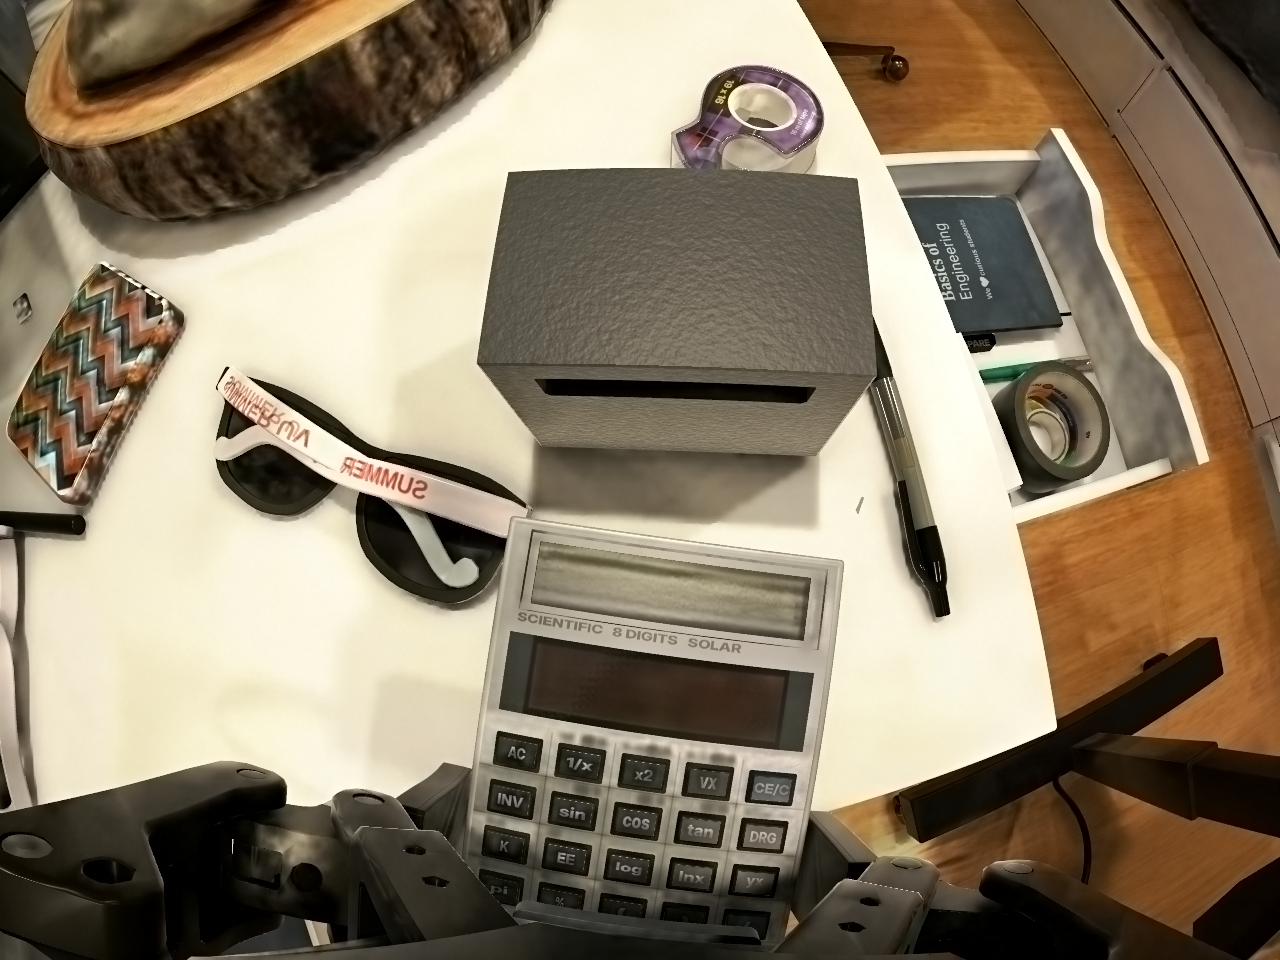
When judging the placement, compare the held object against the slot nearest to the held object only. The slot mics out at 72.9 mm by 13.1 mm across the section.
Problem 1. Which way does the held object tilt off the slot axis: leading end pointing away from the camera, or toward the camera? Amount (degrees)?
0.7 degrees away
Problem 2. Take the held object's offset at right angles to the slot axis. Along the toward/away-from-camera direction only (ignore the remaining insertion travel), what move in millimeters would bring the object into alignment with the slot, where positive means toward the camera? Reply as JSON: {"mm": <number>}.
{"mm": -25.2}
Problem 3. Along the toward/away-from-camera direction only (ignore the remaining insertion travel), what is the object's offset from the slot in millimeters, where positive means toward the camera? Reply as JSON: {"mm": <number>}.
{"mm": 25.2}
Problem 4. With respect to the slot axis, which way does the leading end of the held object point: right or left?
Right
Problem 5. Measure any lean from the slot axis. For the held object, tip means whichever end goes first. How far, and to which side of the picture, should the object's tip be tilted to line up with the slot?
5.2° to the left
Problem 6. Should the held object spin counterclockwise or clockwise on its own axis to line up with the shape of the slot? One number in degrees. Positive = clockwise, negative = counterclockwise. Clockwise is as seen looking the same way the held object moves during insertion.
-1.5
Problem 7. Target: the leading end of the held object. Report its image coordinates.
(677, 541)
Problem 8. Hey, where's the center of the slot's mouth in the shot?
(675, 390)
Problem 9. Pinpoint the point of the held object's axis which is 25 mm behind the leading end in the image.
(660, 659)
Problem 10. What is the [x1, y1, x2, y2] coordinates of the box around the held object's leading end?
[513, 516, 843, 563]
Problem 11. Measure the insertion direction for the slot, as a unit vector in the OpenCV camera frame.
[0.05, -0.98, 0.21]
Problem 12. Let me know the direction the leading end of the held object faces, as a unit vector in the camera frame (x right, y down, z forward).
[0.14, -0.97, 0.22]
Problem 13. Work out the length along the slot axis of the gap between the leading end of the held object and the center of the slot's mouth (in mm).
42.9
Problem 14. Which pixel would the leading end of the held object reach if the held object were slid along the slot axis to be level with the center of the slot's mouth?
(684, 352)
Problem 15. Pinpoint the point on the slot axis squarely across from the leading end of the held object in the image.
(667, 553)
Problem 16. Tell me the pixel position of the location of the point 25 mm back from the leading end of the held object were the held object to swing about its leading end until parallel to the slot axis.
(671, 660)
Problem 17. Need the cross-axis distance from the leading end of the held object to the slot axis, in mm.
25.3
